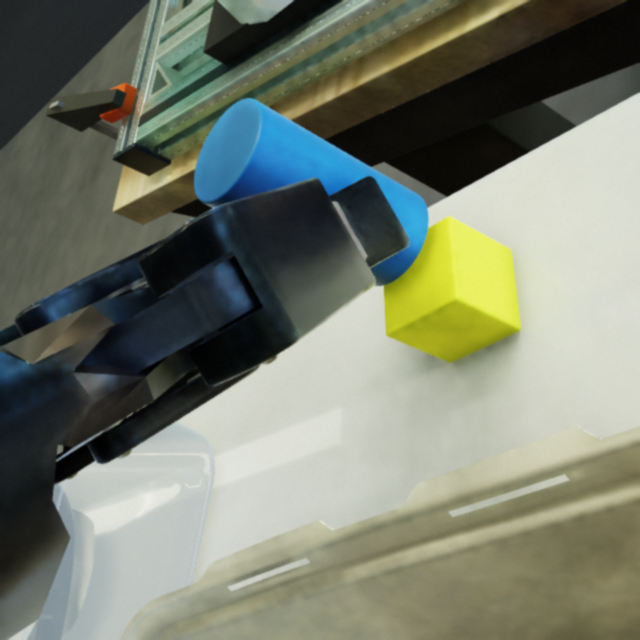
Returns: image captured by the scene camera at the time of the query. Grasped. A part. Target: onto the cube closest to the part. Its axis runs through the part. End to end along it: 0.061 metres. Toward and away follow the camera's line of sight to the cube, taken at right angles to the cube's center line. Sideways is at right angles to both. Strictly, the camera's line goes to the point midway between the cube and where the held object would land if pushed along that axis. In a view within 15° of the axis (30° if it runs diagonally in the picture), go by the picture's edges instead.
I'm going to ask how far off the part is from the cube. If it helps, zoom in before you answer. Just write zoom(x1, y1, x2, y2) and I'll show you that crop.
zoom(140, 30, 520, 410)
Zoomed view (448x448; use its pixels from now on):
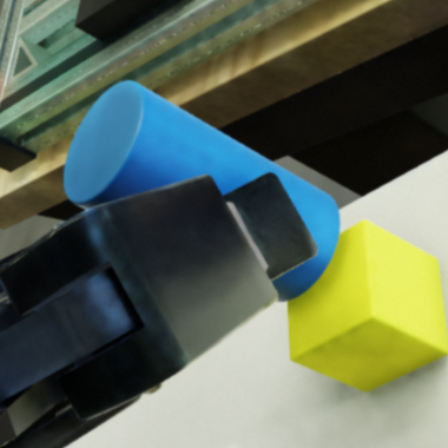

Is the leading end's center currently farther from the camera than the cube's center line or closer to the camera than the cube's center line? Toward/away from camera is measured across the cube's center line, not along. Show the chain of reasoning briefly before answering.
Leading end at [298, 246], cube at [325, 289]
Gap along the axis ≈ 3.0 mm
Pushed straight on, it lands at [306, 251]
Its miss has a component of 34.6 px farther from the camera
Scale that way ≈ 2.49 px/mm
Offset = 34.6 / 2.49 = 13.9 mm
Final answer: Farther

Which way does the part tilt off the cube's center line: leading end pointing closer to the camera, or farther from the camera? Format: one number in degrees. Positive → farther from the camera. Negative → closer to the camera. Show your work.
If it were straight, the part would be seen about 53° from end-on
It's seen about 54° from end-on
Its back end leans 54 - 53 = 1° farther from the camera, so its leading end points closer to the camera
Final answer: -1

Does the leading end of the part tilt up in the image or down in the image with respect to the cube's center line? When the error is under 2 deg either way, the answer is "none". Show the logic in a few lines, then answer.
Leading end at [298, 246]
50 mm back along its center line: [140, 161]
If it were straight, that would be at [140, 166]
The difference has a component of 4.1 px up in the image
At about 4.44 px/mm, that's 4.1 / 4.44 = 0.9 mm
Its back end leans asin(0.9 / 50) = 1° that way, so its leading end points down in the image
Final answer: none

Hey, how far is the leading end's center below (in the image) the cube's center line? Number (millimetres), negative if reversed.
-6.3

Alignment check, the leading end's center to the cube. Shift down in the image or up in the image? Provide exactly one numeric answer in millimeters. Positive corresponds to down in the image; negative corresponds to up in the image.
+6.3

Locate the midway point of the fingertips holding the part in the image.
[242, 241]

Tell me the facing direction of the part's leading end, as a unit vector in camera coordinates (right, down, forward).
[0.76, 0.34, 0.56]

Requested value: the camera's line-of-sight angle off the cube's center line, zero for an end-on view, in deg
51
